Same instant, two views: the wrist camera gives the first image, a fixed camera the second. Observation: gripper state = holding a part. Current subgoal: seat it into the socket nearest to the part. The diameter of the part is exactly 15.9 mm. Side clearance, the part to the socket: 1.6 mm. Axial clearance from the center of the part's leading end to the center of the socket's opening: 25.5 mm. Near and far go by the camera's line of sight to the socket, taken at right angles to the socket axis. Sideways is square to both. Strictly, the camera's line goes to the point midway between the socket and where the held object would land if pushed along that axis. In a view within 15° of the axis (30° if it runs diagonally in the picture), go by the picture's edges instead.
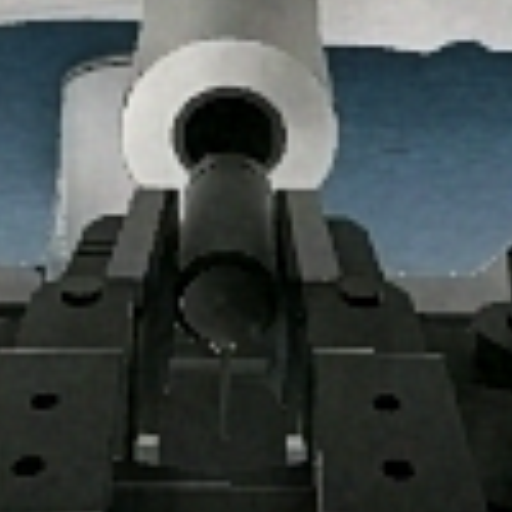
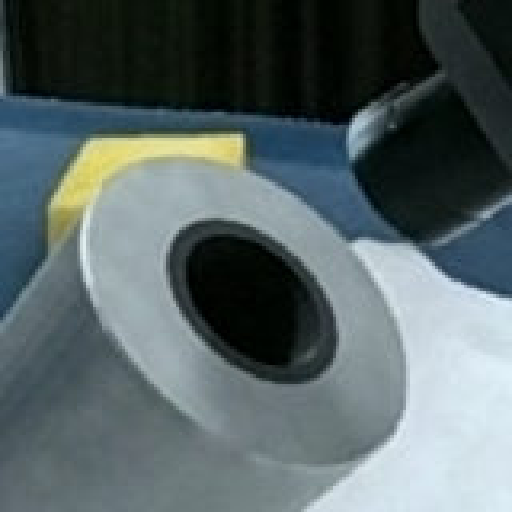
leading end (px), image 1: (228,193)
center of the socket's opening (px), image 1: (228,138)
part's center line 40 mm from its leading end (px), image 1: (225,290)
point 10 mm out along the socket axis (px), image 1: (228,162)
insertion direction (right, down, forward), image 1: [0.00, -0.41, 0.91]
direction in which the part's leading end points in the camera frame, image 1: [0.00, -0.21, 0.98]
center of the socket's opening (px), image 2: (254,298)
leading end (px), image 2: (400,178)
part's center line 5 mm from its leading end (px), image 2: (437,155)
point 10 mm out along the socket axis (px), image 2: (301,248)
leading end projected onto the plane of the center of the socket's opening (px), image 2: (267,314)
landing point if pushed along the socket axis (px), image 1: (229,127)

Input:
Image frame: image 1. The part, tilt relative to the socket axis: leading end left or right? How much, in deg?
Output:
0 degrees

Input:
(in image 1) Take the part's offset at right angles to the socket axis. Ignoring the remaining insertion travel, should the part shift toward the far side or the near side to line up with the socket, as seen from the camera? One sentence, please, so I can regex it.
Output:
It should shift toward the far side.

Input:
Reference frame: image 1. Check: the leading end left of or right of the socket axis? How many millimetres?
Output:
right, 0.1 mm

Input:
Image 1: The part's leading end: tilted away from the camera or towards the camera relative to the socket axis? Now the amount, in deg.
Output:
away, 12 degrees
